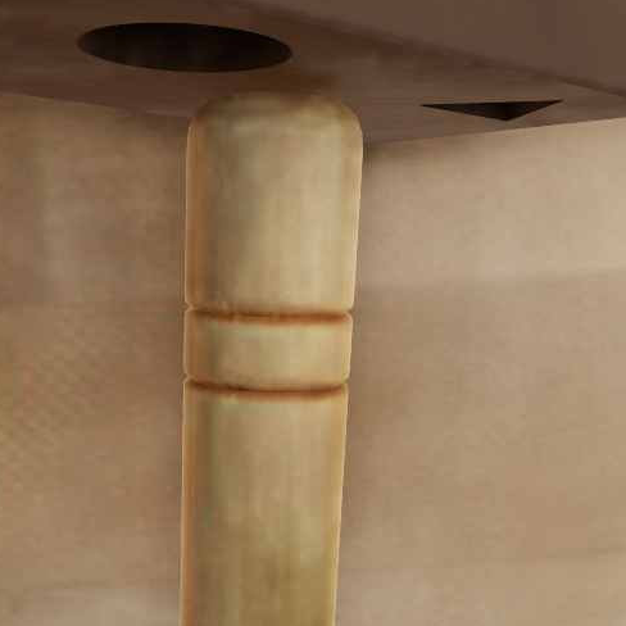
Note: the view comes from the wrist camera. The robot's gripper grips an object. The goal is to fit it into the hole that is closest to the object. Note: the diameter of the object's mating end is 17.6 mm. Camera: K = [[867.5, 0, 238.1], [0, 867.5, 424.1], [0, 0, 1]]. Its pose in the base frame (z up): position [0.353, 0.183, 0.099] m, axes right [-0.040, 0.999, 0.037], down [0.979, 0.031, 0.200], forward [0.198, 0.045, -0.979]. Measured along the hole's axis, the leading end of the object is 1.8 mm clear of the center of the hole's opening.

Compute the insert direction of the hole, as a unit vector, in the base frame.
[-1.00, 0.00, 0.00]
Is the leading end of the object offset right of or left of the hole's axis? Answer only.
right
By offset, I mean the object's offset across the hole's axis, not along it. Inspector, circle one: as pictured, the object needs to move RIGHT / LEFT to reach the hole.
Left
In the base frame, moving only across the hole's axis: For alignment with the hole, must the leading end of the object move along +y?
no
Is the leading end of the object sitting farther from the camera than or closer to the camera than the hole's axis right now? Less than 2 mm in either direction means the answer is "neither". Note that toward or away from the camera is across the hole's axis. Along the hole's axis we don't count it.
farther
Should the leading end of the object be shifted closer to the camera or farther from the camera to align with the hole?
closer
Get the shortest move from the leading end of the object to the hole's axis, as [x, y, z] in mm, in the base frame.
[0.0, -8.6, 9.9]
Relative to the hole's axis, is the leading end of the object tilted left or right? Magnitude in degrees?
1° left
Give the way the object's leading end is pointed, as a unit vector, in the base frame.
[-1.00, -0.02, 0.03]
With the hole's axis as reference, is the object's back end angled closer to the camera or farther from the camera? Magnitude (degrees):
2° farther
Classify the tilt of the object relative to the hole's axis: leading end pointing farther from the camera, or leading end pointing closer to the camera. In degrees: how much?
2° closer
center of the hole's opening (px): (184, 50)
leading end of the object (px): (275, 97)
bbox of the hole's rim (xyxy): [76, 22, 292, 72]
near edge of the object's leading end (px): (280, 85)
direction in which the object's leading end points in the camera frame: [0.02, -0.97, -0.23]
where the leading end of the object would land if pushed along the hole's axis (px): (276, 77)
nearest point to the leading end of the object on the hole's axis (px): (184, 72)
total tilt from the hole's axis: 2°
